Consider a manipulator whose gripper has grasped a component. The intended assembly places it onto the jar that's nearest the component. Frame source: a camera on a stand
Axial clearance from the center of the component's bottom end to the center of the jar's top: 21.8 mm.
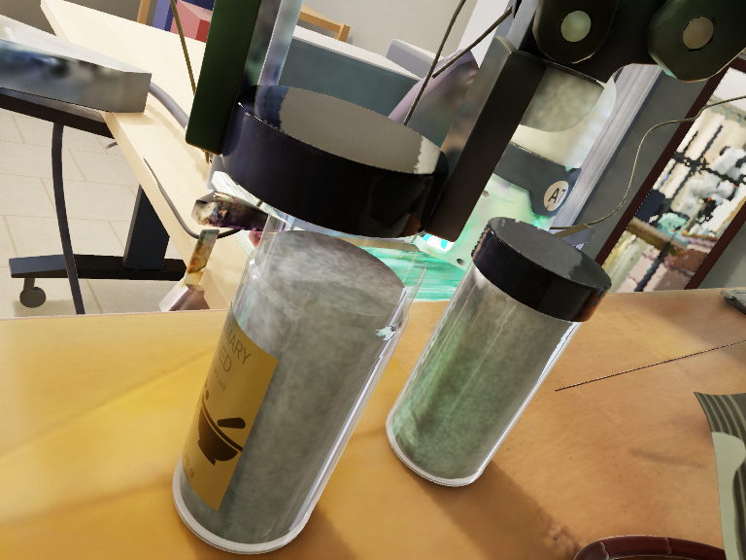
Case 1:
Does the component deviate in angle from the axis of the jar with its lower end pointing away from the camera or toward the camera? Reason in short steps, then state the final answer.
If it were straight, the component would be seen about 72° from end-on
It's seen about 70° from end-on
Its tail end leans 72 - 70 = 2° toward the camera, so its lower end points away from the camera
So: Away

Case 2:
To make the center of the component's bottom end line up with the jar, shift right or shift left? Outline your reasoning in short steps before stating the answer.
Lower end at (329, 184), jar at (337, 269)
Gap along the axis ≈ 21.8 mm
Pushed straight on, it lands at (296, 271)
Its miss has a component of 38.0 px left
Scale that way ≈ 4.31 px/mm
Offset = 38.0 / 4.31 = 8.8 mm
So: Right

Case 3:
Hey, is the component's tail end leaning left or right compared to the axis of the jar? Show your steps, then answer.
Lower end at (329, 184)
10 mm back along its center line: (343, 139)
If it were straight, that would be at (346, 140)
The difference has a component of 2.9 px left
At about 5.0 px/mm, that's 2.9 / 5.0 = 0.6 mm
Its tail end leans asin(0.6 / 10) = 3° that way, so its lower end points right
So: Left

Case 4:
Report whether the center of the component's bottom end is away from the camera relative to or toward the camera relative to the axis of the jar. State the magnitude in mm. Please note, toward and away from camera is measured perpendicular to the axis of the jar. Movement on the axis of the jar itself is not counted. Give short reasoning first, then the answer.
Lower end at (329, 184), jar at (337, 269)
Gap along the axis ≈ 21.8 mm
Pushed straight on, it lands at (296, 271)
Its miss has a component of 17.1 px toward the camera
Scale that way ≈ 1.92 px/mm
Offset = 17.1 / 1.92 = 8.9 mm
So: 8.9 mm toward

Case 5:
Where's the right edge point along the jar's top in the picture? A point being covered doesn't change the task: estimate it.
(408, 298)

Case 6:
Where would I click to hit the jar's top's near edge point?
(325, 305)

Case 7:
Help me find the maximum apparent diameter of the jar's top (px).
153

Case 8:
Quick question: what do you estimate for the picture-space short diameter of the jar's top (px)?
66

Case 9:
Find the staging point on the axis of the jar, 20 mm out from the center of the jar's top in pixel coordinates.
(368, 196)
